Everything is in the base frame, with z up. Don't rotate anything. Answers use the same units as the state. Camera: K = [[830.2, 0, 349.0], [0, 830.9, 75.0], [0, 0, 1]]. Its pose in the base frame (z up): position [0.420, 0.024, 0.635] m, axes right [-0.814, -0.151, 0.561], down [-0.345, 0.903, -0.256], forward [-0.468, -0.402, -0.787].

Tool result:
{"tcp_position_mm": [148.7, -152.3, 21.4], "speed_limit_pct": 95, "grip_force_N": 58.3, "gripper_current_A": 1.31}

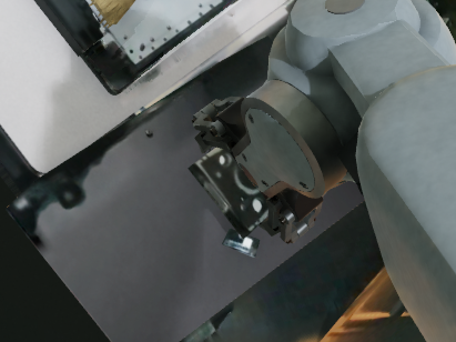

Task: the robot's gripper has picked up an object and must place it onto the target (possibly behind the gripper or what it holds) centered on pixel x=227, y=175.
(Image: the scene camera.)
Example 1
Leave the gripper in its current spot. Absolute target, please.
[148.7, -152.3, 21.4]
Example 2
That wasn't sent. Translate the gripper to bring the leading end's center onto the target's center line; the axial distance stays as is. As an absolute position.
[162.4, -150.3, 21.4]
